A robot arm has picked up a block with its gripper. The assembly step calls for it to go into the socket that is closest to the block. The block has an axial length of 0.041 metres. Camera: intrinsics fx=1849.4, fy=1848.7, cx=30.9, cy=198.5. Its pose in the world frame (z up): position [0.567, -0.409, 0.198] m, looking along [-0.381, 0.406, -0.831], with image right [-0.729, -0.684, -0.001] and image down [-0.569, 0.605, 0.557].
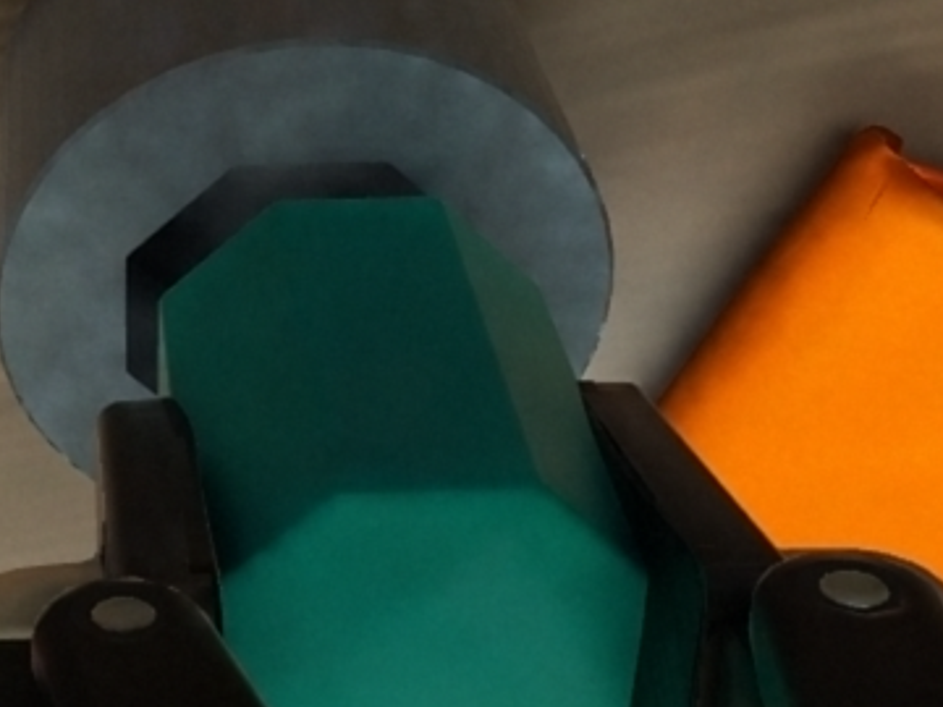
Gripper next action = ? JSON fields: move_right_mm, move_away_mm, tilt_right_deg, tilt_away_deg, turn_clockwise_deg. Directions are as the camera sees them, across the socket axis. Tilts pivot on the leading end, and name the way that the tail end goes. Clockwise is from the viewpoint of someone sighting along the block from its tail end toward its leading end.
{"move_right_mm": -3.3, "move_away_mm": 4.8, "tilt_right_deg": -1, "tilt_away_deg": 1, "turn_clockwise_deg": 0}
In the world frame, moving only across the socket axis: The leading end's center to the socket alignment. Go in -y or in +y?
+y
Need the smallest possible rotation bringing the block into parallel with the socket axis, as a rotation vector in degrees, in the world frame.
[-1, 0, 0]
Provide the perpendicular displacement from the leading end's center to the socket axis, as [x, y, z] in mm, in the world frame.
[-2.2, 5.4, 0.0]
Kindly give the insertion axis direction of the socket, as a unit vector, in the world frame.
[0.00, 0.00, -1.00]
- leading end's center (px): [344, 351]
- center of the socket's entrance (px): [301, 311]
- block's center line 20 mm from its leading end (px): [377, 488]
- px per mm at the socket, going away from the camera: 7.4
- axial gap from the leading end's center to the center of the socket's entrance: 14 mm
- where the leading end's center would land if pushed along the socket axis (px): [325, 269]
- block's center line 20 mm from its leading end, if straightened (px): [375, 491]
